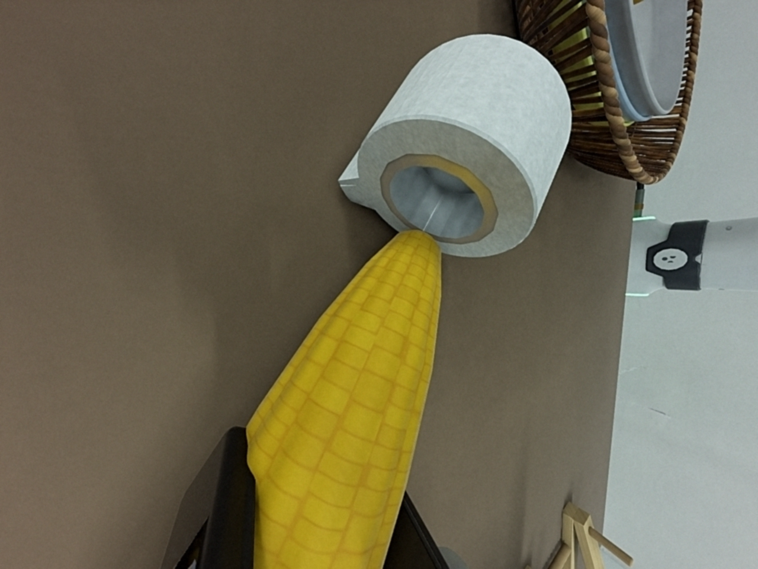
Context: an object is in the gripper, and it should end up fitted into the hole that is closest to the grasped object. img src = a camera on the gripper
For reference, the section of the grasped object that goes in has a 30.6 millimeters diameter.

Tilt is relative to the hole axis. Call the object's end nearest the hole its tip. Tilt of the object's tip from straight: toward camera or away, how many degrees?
Away, 6°
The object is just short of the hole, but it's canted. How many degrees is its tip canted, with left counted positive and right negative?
+4°
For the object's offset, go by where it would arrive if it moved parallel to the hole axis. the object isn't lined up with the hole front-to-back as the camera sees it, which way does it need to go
forward, toward the camera
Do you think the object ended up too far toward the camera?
No
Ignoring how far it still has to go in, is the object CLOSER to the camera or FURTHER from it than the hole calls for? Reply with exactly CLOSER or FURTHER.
FURTHER
